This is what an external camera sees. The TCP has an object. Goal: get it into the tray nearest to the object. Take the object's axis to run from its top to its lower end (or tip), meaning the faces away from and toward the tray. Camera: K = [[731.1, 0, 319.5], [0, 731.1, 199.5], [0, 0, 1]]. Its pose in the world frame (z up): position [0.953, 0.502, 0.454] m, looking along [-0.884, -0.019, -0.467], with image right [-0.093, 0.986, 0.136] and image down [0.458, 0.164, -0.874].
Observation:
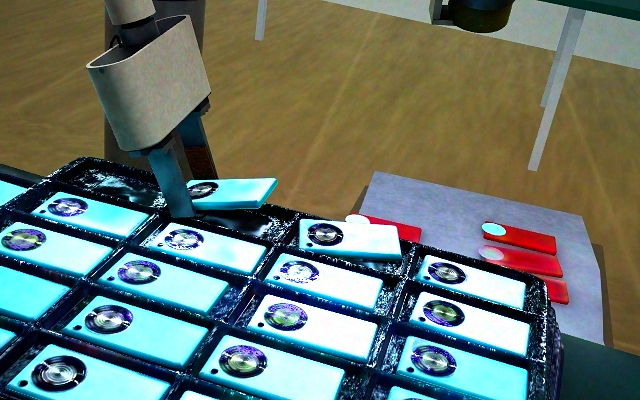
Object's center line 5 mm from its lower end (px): (222,192)
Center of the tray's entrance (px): (232,211)
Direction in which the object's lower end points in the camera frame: [0.19, 0.87, 0.46]

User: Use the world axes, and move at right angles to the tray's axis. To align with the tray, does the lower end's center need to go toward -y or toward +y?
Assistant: +y
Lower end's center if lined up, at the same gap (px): (233,194)

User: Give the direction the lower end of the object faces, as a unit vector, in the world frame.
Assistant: [-0.02, 0.32, -0.95]

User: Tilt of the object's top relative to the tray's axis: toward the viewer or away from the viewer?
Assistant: Away

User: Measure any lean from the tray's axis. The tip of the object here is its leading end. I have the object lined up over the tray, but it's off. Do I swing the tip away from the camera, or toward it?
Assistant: Away from the camera.

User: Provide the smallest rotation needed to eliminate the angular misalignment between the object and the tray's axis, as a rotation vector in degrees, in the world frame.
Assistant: [-18, -1, 0]
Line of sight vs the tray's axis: 60 deg
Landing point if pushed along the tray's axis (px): (222,213)

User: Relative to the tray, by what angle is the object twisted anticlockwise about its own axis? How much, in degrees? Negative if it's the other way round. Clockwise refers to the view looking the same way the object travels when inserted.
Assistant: -1
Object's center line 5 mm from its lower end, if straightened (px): (223,192)
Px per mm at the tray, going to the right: 0.9
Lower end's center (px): (223,196)

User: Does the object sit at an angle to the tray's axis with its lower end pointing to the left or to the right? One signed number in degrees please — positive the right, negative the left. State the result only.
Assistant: 18

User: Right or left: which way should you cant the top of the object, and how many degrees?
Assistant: Right, 18 degrees

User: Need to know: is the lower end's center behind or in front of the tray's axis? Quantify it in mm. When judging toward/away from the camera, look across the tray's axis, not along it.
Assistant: In front, 5.3 mm

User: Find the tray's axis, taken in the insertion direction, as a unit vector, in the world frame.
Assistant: [0.00, 0.00, -1.00]
